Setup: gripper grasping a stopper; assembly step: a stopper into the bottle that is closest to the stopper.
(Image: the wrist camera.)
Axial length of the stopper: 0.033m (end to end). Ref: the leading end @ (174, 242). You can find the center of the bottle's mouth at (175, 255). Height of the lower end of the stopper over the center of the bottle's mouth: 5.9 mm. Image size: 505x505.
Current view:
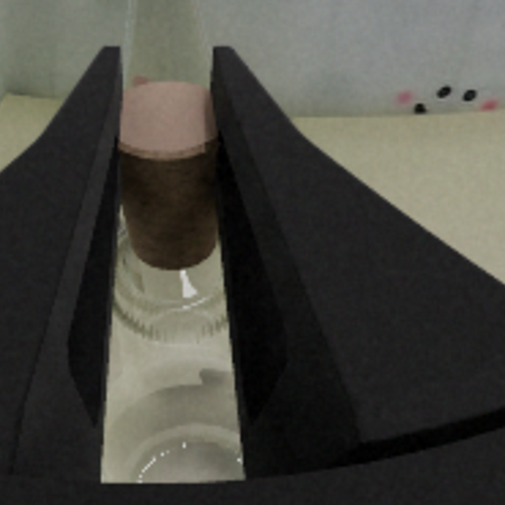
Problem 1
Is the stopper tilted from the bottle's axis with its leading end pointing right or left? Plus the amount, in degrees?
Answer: Left, 1°
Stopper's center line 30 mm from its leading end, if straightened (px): (166, 148)

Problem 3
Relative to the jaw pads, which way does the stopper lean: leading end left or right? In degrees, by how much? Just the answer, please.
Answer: Right, 3°
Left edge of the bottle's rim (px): (120, 258)
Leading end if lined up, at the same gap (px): (173, 240)
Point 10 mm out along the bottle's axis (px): (172, 230)

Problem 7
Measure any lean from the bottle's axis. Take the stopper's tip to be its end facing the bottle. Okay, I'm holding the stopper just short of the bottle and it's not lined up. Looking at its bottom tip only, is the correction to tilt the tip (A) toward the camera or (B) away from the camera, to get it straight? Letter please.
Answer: B

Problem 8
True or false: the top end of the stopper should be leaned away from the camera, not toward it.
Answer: False
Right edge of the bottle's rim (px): (229, 250)
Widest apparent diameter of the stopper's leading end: 86 px
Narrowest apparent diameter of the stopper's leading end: 59 px
